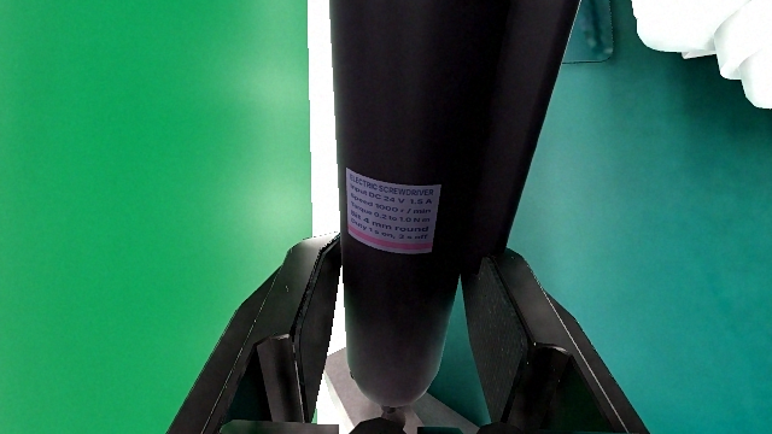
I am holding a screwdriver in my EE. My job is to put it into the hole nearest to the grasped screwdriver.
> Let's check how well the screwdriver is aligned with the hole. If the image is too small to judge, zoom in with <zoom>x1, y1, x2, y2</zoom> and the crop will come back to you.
<zoom>320, 304, 450, 434</zoom>
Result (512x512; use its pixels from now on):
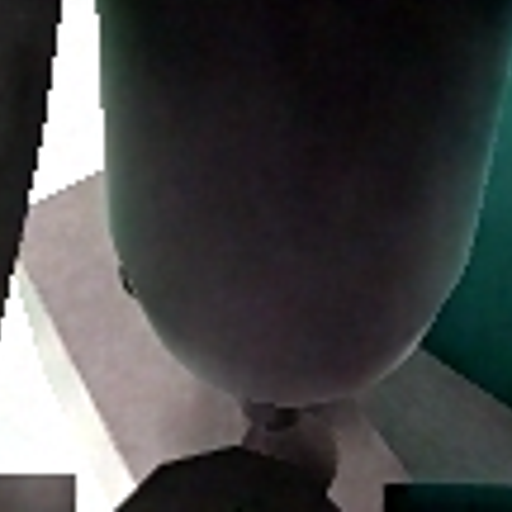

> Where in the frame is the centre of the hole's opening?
[287, 458]

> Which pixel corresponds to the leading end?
[274, 391]

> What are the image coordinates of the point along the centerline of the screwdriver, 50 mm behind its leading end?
[299, 91]

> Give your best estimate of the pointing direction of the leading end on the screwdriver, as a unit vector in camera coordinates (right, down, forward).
[-0.04, 0.83, 0.56]

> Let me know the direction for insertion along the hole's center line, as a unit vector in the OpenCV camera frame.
[0.12, 0.89, 0.44]

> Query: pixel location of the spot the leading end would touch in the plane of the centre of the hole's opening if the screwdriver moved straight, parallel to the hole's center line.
[275, 398]

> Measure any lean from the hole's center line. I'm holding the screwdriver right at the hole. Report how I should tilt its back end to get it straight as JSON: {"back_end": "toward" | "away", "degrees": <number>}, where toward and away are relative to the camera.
{"back_end": "away", "degrees": 9}

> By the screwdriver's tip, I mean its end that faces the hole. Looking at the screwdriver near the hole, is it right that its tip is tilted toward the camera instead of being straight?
No

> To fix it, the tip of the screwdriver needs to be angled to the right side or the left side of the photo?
It needs to be angled to the right side.

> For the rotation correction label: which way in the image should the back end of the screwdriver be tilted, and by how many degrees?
Left, 8°

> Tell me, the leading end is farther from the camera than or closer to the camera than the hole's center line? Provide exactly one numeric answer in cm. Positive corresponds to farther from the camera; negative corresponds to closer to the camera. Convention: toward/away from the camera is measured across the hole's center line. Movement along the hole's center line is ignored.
+0.67
